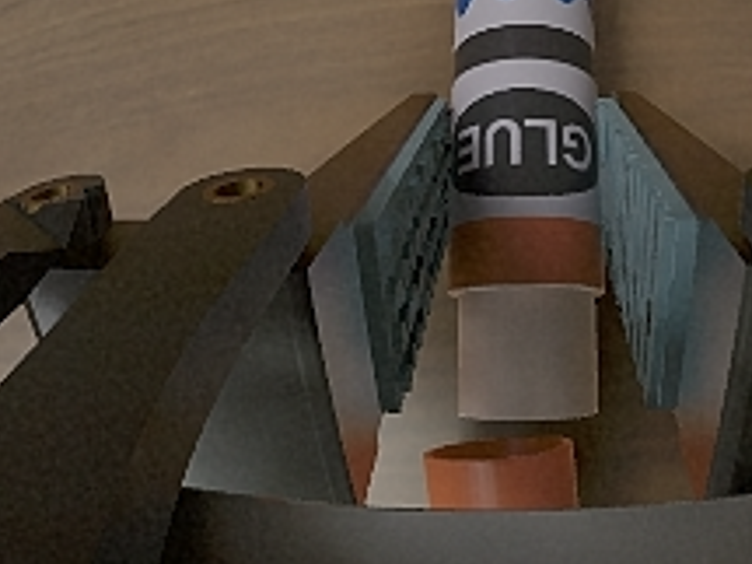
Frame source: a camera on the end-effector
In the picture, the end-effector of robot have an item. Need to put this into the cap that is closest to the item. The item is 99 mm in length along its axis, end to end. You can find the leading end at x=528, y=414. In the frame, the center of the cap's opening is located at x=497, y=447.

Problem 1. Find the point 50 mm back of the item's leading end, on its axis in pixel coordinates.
x=524, y=125
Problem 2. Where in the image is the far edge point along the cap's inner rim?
x=498, y=438
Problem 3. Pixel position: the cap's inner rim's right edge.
x=565, y=441
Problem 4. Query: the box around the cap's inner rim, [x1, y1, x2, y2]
[430, 437, 563, 459]
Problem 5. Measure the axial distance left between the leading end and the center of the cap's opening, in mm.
6.0 mm
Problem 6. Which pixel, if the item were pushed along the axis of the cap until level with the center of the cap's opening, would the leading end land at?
x=532, y=449
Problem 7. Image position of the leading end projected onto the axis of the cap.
x=494, y=414
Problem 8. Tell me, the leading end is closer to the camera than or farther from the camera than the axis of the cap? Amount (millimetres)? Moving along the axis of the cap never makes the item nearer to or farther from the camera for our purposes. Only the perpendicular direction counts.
Hard to tell from this view: probably between 12.0 mm closer and 6.0 mm farther. A closer look or another angle would help.
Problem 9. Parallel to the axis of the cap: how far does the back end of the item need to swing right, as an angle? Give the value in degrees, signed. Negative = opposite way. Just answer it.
-5
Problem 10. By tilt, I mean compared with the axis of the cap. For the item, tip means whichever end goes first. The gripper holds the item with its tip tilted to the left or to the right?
The tip is tilted to the left.
